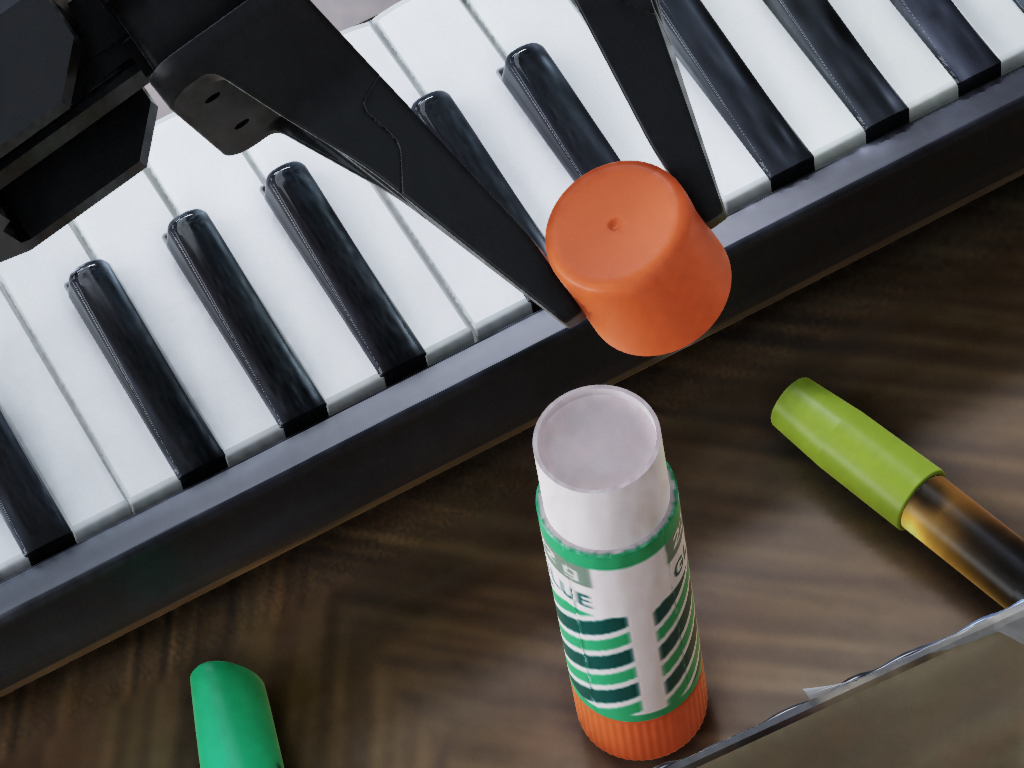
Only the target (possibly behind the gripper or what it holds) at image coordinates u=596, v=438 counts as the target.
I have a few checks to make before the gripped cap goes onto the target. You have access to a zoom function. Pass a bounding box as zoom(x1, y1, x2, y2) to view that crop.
zoom(520, 110, 950, 540)
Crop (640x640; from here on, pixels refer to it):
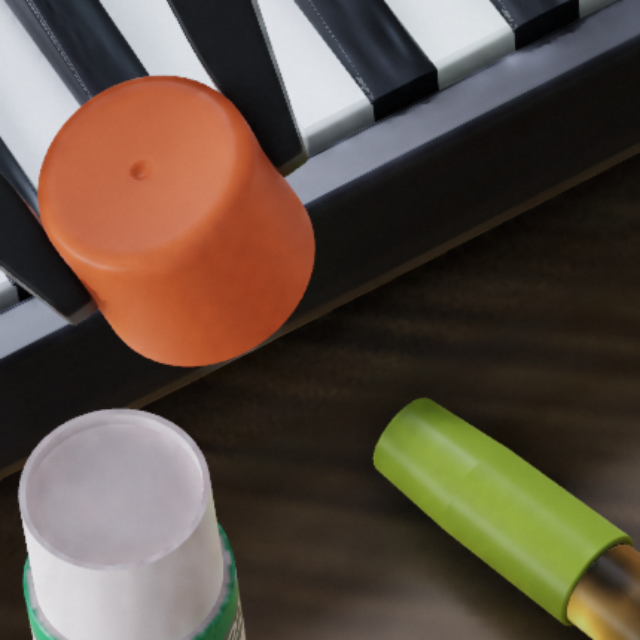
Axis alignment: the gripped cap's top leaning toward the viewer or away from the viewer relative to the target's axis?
Toward
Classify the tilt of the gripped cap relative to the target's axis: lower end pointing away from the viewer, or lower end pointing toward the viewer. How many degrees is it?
4 deg away
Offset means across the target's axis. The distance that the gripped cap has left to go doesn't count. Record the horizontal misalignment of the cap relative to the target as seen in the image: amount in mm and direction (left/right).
14.8 mm right
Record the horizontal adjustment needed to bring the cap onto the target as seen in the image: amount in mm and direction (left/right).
14.8 mm left
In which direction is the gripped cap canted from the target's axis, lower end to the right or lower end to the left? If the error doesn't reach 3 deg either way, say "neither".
Right
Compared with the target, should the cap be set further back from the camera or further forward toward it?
Further forward
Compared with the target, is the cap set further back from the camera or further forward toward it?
Further back
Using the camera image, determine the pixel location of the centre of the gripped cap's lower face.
(207, 266)
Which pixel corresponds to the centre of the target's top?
(114, 489)
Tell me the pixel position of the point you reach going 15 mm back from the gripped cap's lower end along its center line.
(164, 204)
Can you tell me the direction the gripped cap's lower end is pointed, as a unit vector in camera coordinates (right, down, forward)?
[0.35, 0.44, 0.83]
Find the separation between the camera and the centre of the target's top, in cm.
73.4 cm
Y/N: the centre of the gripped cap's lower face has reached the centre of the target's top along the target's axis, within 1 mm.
No
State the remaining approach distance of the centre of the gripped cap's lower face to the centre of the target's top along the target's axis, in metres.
0.0371 m
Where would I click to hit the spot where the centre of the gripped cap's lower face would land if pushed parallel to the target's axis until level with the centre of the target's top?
(232, 443)
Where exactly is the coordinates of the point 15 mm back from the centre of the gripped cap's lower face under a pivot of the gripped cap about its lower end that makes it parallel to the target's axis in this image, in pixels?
(196, 190)
